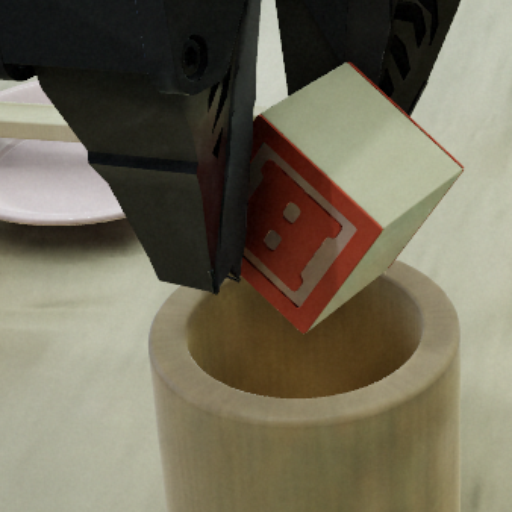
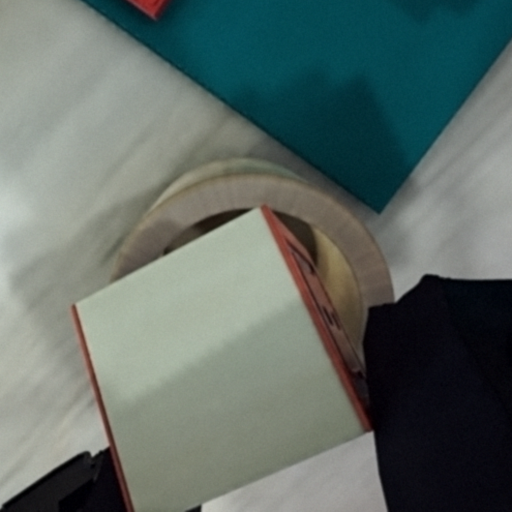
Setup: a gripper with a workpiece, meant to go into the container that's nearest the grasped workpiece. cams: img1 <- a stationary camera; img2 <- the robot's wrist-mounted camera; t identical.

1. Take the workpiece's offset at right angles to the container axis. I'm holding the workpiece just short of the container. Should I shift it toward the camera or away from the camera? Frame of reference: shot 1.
I should shift it toward the camera.

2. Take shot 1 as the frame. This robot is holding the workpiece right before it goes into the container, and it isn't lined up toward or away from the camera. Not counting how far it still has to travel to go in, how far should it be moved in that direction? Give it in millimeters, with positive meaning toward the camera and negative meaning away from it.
+1.2 mm

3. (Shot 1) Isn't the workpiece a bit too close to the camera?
No

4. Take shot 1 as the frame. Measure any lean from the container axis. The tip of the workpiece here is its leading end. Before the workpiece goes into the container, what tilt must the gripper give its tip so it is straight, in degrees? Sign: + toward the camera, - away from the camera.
+14°

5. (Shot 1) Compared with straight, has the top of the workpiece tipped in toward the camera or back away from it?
It has tipped 14 degrees in toward the camera.

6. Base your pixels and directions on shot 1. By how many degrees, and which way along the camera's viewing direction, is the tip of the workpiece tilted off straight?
14° away from the camera

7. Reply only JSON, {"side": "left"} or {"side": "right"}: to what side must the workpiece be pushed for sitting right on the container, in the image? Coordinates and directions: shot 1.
{"side": "right"}

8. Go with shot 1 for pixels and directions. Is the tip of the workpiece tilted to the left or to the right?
The tip is tilted to the left.
